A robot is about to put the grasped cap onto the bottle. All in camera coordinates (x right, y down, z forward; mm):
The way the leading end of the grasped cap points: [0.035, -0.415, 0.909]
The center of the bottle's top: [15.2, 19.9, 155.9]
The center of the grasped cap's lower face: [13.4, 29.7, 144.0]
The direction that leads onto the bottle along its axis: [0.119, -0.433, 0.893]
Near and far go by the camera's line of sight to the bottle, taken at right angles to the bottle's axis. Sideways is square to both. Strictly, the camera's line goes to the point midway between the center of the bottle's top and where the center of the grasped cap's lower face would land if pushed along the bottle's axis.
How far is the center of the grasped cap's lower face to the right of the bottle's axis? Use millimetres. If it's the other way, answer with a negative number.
0
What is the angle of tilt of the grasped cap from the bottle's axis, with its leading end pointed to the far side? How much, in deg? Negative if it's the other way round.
+1.4
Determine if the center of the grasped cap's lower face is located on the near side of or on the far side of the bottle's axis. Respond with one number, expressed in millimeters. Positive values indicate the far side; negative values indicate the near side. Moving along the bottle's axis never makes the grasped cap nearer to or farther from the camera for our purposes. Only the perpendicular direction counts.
+4
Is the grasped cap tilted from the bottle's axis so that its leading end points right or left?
left
